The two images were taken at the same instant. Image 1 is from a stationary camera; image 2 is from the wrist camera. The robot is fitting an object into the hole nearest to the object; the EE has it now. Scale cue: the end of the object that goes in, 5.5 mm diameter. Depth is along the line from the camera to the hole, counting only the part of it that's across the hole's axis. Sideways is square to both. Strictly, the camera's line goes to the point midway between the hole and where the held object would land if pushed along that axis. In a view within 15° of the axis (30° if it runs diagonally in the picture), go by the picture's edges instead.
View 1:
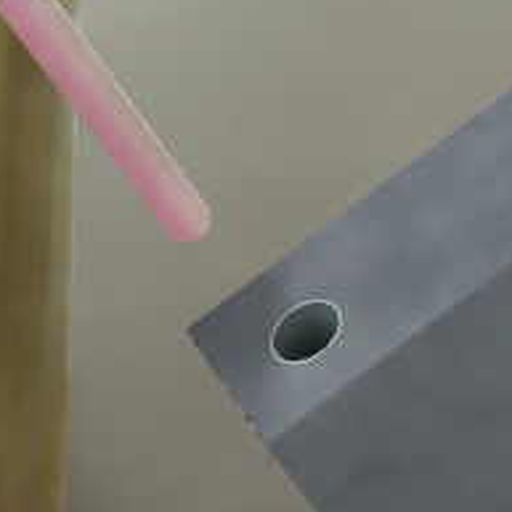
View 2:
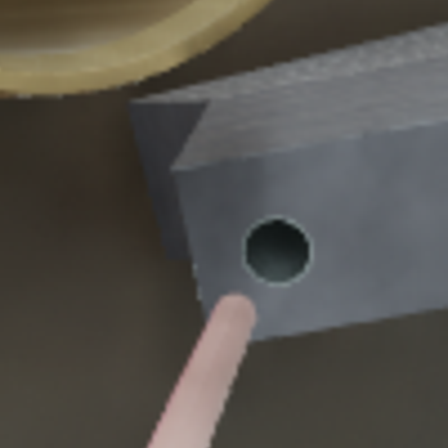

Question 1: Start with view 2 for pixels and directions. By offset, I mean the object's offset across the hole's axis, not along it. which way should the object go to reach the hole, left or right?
right
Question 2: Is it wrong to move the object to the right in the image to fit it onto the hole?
No
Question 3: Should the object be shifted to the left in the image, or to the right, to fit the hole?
It should be shifted to the right.
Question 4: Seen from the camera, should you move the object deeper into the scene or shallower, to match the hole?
Shallower
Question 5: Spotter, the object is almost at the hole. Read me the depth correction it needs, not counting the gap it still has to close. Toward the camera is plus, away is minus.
+2.6 mm
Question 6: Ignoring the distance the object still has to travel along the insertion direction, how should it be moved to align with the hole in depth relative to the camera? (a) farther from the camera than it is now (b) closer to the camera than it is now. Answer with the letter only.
b
